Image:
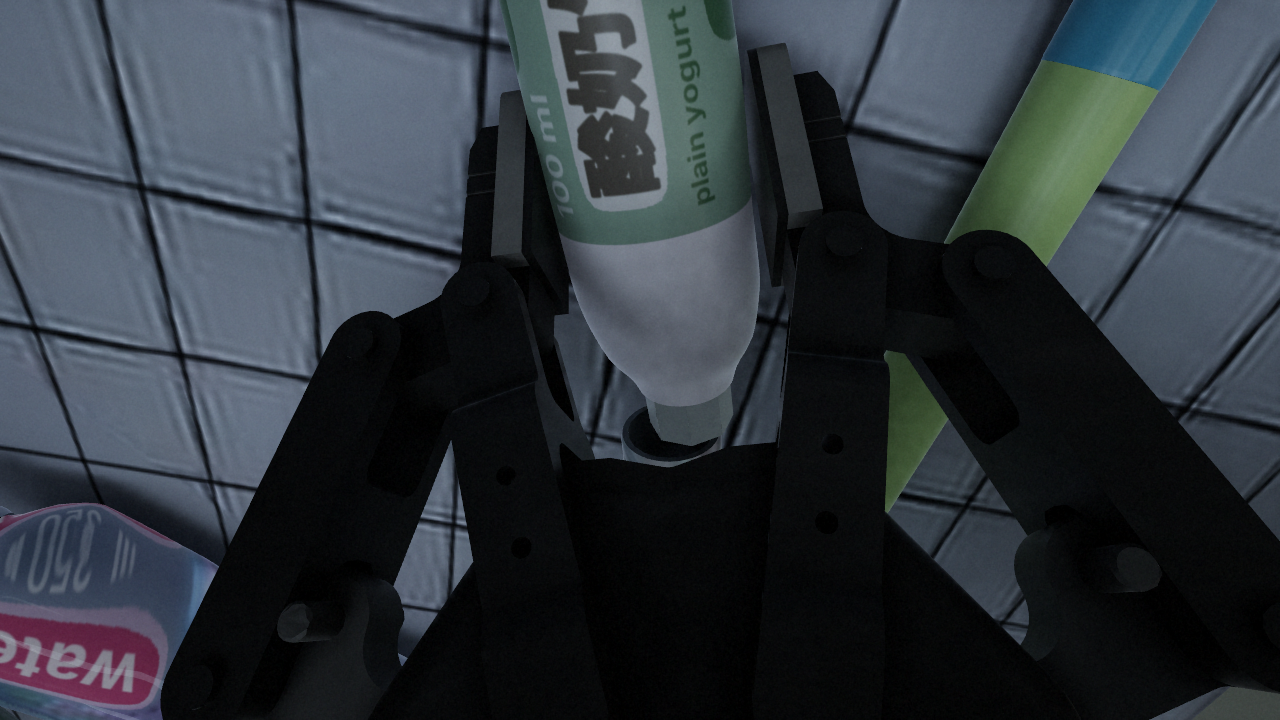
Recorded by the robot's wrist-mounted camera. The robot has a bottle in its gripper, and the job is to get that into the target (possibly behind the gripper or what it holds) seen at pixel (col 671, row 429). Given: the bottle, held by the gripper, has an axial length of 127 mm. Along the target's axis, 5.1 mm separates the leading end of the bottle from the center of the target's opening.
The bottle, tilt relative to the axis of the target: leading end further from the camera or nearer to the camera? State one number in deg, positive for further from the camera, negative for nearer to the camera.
1.9

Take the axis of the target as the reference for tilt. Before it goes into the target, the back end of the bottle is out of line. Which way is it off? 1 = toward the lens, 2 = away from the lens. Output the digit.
1

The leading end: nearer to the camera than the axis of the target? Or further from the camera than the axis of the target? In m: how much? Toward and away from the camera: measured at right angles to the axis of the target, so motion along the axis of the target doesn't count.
nearer, 0.0026 m

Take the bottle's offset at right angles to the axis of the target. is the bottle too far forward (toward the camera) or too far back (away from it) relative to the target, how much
too far forward, 2.6 mm

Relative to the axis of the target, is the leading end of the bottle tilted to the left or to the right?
right

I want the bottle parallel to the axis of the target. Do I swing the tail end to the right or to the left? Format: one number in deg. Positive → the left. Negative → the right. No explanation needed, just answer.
-5.2

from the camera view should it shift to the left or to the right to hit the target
to the left
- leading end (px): [691, 418]
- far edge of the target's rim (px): [670, 404]
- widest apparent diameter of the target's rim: 86 px
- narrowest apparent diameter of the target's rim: 53 px
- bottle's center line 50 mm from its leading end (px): [658, 222]
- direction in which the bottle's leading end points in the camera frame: [0.18, 0.83, 0.54]
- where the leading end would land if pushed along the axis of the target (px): [692, 435]
